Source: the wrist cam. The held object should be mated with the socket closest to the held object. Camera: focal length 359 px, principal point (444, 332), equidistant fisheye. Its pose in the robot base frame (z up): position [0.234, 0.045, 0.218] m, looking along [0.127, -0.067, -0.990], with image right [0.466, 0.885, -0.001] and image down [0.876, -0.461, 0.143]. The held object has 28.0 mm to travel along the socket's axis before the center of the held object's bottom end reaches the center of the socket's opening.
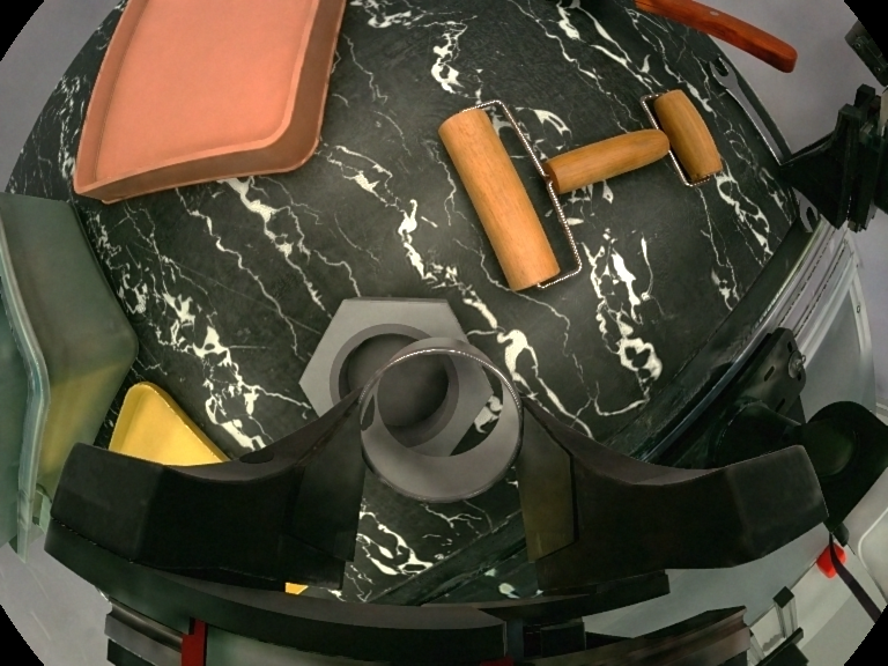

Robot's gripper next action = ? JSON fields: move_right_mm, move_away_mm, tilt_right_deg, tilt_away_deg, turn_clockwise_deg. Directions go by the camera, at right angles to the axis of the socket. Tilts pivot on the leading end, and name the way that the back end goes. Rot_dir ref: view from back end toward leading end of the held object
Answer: {"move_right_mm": -23.4, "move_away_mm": 9.9, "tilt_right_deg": 0, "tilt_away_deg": 0, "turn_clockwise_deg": 0}

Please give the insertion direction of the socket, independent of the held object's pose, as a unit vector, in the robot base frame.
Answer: [0.00, 0.00, -1.00]

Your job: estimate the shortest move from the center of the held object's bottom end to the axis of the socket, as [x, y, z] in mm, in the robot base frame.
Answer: [-8.6, -23.9, 0.0]

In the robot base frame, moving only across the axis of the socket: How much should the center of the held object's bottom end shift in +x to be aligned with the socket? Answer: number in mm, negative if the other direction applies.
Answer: -9

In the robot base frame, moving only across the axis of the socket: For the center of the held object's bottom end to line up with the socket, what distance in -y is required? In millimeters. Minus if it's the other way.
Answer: +24
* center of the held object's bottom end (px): (440, 400)
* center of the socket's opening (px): (392, 389)
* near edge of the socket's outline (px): (406, 335)
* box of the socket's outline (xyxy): [338, 333, 449, 440]
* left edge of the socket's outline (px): (339, 374)
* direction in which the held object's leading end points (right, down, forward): [-0.01, -0.14, 0.99]
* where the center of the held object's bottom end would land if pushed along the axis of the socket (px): (440, 383)
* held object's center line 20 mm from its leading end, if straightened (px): (439, 417)
